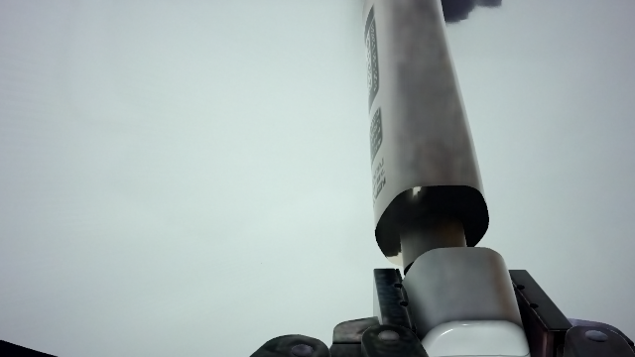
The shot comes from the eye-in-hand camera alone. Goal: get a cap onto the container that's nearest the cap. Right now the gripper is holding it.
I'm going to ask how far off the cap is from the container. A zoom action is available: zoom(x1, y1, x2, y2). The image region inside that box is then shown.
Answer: zoom(340, 167, 530, 357)
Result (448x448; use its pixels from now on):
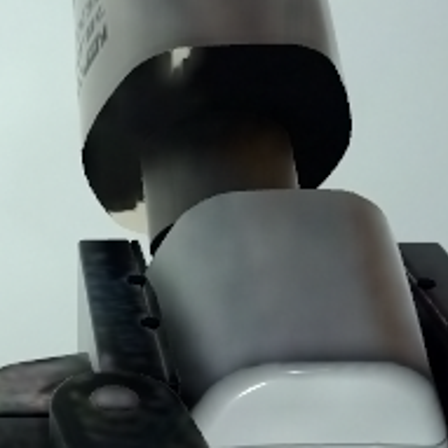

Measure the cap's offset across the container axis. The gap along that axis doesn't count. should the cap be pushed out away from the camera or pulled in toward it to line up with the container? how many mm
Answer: pulled in toward the camera, 6.1 mm

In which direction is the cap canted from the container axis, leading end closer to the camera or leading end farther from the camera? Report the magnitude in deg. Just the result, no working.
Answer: farther, 16.4°

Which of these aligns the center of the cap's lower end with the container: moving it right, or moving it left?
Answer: left

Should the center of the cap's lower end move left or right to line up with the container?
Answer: left

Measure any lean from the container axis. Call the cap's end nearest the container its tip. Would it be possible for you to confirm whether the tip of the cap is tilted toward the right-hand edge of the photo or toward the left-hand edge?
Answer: It is tilted toward the left-hand edge.

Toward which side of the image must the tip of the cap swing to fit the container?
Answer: Right

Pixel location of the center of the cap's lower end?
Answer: (265, 327)

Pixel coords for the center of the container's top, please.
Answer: (228, 245)

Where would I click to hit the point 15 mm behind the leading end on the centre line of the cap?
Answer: (289, 438)

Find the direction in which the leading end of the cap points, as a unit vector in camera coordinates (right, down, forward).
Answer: [0.01, -0.62, 0.78]

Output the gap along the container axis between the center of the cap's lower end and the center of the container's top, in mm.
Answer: 7.9 mm

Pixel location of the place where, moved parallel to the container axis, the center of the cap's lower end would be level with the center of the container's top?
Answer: (255, 265)
